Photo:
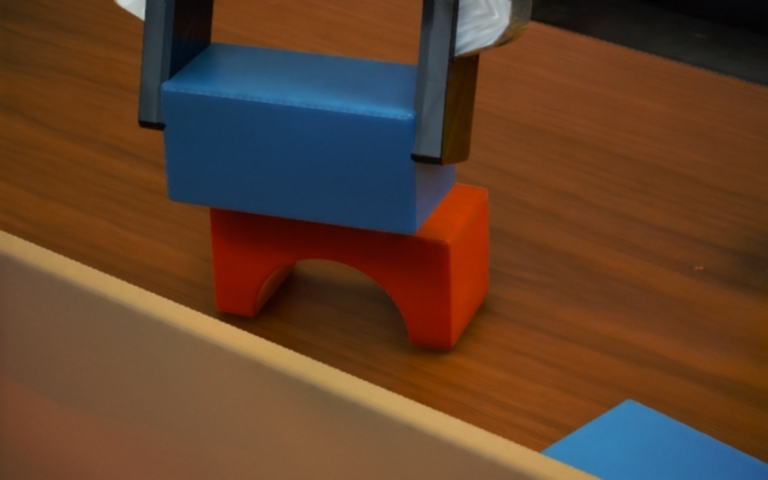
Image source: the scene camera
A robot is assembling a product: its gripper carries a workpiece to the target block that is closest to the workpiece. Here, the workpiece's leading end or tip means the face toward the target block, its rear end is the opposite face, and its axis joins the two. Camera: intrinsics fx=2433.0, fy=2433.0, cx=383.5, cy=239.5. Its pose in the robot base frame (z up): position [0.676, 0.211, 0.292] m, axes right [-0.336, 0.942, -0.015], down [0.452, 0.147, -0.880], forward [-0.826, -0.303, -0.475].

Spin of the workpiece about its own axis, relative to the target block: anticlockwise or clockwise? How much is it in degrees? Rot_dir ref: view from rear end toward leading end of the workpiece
1° clockwise
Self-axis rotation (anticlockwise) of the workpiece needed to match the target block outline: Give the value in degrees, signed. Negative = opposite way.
+1
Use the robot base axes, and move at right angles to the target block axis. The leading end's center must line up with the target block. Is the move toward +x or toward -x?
-x
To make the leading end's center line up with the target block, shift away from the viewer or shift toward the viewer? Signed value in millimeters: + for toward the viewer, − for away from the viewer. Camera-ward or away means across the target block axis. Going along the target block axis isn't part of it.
-18.9
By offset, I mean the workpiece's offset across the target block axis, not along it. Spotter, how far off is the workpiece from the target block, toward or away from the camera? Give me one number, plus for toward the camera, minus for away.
+18.9 mm
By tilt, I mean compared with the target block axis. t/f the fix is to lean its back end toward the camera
true
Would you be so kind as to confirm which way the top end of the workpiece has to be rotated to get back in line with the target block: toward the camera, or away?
Toward
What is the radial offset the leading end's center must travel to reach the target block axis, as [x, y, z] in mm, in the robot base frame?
[-20.8, 1.2, 0.0]
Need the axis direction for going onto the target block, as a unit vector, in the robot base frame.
[0.00, 0.00, -1.00]
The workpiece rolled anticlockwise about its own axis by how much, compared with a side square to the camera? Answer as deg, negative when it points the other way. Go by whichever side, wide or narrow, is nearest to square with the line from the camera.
-23
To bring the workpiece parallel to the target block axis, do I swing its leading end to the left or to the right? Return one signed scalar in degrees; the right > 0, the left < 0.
-1
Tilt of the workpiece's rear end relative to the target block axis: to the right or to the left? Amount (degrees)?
1° left
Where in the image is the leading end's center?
[311, 194]
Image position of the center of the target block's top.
[349, 195]
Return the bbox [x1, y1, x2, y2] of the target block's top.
[208, 151, 489, 242]
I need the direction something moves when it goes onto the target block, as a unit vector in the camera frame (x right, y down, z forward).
[0.01, 0.88, 0.47]
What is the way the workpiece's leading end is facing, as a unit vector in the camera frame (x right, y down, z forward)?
[0.03, 0.90, 0.44]
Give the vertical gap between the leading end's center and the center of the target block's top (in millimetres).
10.3
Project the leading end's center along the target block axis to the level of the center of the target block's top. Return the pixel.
[313, 234]
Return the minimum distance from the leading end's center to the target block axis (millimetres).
20.8
